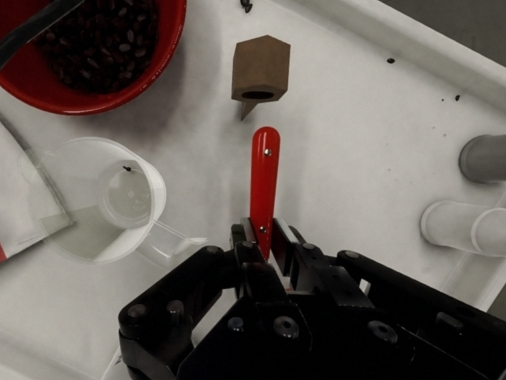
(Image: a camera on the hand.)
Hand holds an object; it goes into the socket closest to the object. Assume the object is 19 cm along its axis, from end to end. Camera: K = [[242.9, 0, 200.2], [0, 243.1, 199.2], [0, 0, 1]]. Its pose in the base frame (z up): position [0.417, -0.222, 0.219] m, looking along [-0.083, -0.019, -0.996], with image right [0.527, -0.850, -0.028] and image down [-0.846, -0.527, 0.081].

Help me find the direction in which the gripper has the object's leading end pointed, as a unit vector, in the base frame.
[0.86, 0.50, 0.06]
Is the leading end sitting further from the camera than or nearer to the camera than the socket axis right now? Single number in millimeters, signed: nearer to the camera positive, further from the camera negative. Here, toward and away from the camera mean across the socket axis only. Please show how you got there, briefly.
Leading end at (267, 126), socket at (257, 95)
Gap along the axis ≈ 21.0 mm
Pushed straight in, it lands at (269, 92)
Its miss has a component of 2.9 px nearer to the camera
Scale that way ≈ 0.55 px/mm
Offset = 2.9 / 0.55 = 5.3 mm
Answer: 5.3
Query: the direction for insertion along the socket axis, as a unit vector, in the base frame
[0.87, 0.49, 0.00]
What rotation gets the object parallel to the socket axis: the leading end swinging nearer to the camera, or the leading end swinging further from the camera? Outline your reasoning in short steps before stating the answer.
If it were straight, the object would be seen about 78° from end-on
It's seen about 81° from end-on
Its tail end leans 81 - 78 = 3° further from the camera, so its leading end points nearer to the camera
Answer: further
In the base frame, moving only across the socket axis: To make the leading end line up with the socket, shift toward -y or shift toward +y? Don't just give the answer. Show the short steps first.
Move to the right ≈ -7.0 mm, along [0.48, -0.85, 0.20]
Move further from the camera ≈ 5.2 mm, along [0.10, -0.18, -0.98]
y: -7.0 × -0.85 + 5.2 × -0.18 = 5.0 mm
Answer: +y
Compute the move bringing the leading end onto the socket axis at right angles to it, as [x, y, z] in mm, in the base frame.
[-2.9, 5.0, -6.5]
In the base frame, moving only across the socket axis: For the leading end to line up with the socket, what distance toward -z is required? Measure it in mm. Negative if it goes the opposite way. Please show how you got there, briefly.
Move to the right ≈ -7.0 mm, along [0.48, -0.85, 0.20]
Move further from the camera ≈ 5.2 mm, along [0.10, -0.18, -0.98]
z: -7.0 × 0.2 + 5.2 × -0.98 = -6.5 mm
Answer: 6.5
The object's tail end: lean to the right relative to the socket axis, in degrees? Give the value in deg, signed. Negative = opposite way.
0
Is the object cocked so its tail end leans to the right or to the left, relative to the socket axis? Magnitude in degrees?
0 degrees
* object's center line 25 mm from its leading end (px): (264, 166)
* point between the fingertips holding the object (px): (259, 231)
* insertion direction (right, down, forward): [0.04, -1.00, -0.08]
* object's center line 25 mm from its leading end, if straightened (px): (264, 166)
